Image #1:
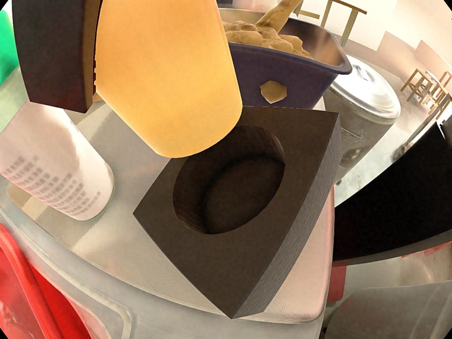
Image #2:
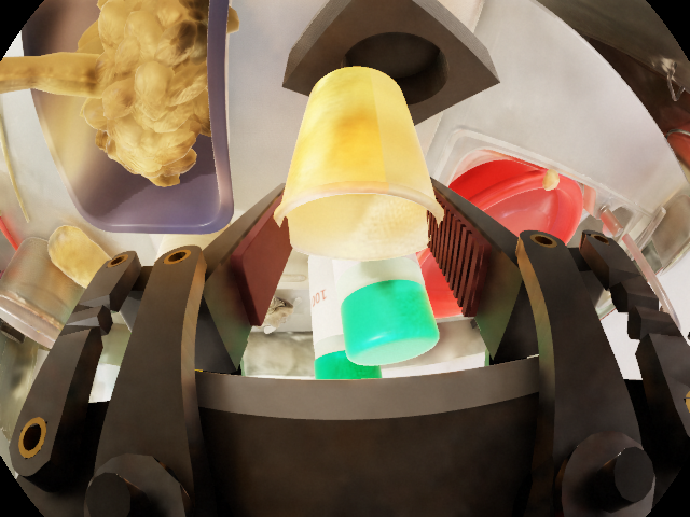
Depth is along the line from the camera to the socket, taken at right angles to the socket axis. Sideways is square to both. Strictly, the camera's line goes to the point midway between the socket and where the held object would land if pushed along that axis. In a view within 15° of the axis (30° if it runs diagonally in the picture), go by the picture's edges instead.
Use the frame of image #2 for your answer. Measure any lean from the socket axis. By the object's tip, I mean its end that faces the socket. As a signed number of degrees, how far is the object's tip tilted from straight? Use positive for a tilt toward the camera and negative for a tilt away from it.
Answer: -10.4°

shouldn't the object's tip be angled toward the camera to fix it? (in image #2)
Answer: yes

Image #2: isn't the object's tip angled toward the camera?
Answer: no

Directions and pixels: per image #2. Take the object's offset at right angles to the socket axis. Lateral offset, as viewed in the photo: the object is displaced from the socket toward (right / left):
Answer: Left

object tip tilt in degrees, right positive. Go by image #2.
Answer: -2.3

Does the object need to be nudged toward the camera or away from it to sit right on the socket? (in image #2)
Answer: Toward it
